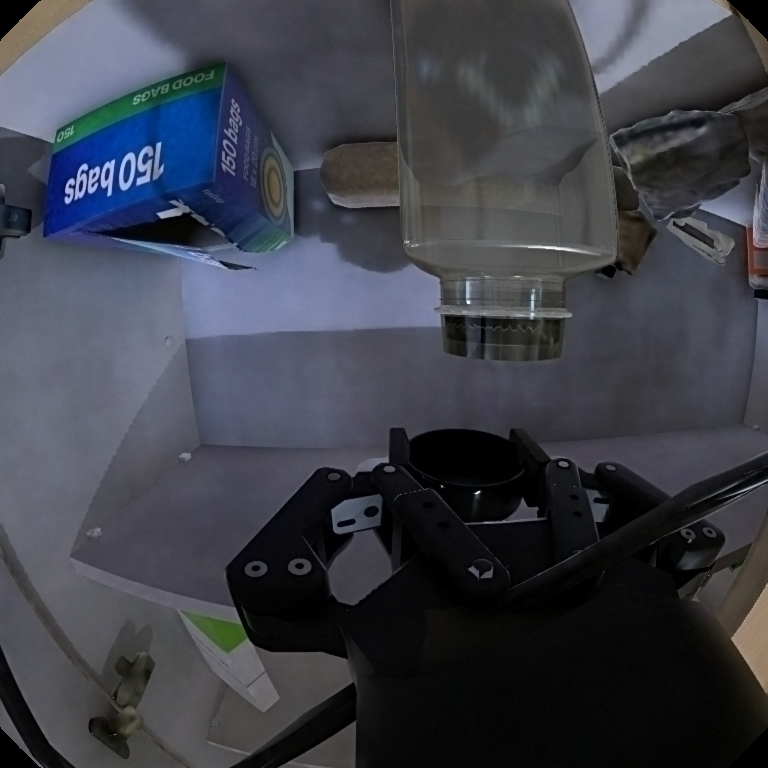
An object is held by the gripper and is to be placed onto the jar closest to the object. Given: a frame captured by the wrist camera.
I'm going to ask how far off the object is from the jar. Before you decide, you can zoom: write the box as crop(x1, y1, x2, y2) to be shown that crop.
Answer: crop(290, 300, 600, 610)
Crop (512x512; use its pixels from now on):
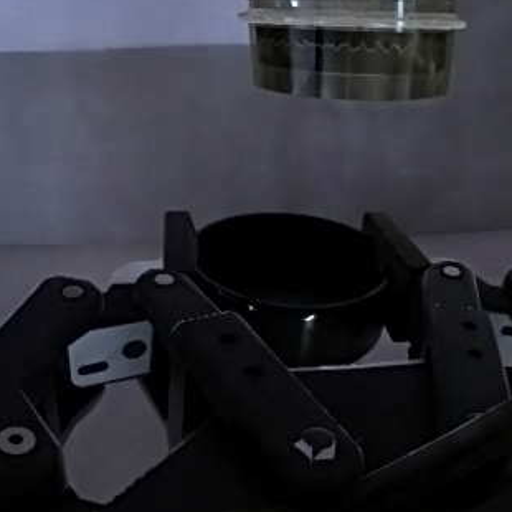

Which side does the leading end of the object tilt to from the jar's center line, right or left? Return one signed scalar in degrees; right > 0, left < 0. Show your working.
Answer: Leading end at (291, 252)
10 mm back along its center line: (286, 285)
If it were straight, that would be at (288, 286)
The difference has a component of 2.0 px left
At about 3.76 px/mm, that's 2.0 / 3.76 = 0.5 mm
Its back end leans asin(0.5 / 10) = 3° that way, so its leading end points right
Answer: 3

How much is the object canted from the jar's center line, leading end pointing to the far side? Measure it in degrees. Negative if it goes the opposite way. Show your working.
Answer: Leading end at (291, 252)
10 mm back along its center line: (286, 285)
If it were straight, that would be at (288, 286)
The difference has a component of 0.6 px to the far side
At about 1.76 px/mm, that's 0.6 / 1.76 = 0.3 mm
Its back end leans asin(0.3 / 10) = 2° that way, so its leading end points to the near side
Answer: -2

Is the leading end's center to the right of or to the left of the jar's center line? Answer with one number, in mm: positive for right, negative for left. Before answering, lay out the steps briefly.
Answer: Leading end at (291, 252), jar at (350, 84)
Gap along the axis ≈ 42.7 mm
Pushed straight on, it lands at (297, 86)
Its miss has a component of 53.5 px left
Scale that way ≈ 4.1 px/mm
Offset = 53.5 / 4.1 = 13.0 mm
Answer: -13.0
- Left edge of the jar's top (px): (252, 81)
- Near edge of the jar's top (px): (355, 101)
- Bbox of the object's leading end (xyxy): [185, 211, 395, 309]
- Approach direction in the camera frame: [-0.03, -0.97, -0.23]
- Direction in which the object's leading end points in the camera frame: [0.02, -0.96, -0.28]
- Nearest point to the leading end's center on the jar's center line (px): (341, 246)
